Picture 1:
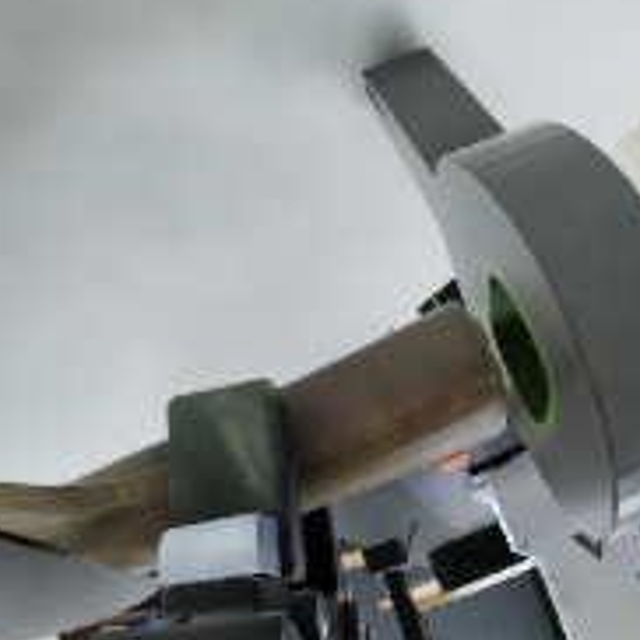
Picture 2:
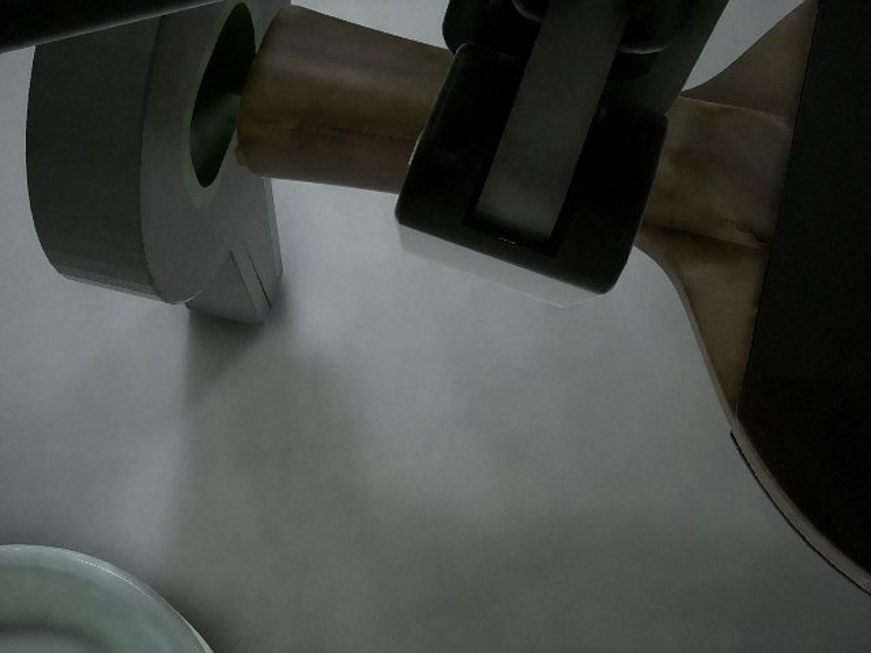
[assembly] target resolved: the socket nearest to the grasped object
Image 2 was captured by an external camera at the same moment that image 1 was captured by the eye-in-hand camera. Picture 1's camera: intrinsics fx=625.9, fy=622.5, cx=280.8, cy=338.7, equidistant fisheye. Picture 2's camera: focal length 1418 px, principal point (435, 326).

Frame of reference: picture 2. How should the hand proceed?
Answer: Tilt the grasped object's rear end 2° further from the camera, pivoting on its leading end. Move the grasped object 3.1 mm toward the bottom of the picture and 4.3 mm nearer to the camera. Then slide it straight in.
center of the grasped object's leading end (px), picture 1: (484, 366)
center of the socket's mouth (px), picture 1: (516, 353)
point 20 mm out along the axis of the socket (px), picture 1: (426, 391)
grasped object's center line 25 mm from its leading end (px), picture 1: (376, 415)
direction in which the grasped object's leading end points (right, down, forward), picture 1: [0.91, -0.41, -0.10]
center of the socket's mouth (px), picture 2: (224, 95)
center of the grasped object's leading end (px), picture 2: (264, 88)
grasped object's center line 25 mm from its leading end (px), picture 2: (386, 113)
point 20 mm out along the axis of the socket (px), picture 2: (322, 117)
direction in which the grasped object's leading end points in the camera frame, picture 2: [-0.96, -0.22, 0.16]
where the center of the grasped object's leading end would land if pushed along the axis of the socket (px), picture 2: (233, 81)
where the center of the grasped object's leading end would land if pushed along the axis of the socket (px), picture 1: (511, 354)
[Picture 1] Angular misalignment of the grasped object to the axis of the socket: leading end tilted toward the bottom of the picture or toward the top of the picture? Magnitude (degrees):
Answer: up, 2°
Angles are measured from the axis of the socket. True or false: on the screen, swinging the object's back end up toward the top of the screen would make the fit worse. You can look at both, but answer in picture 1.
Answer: False
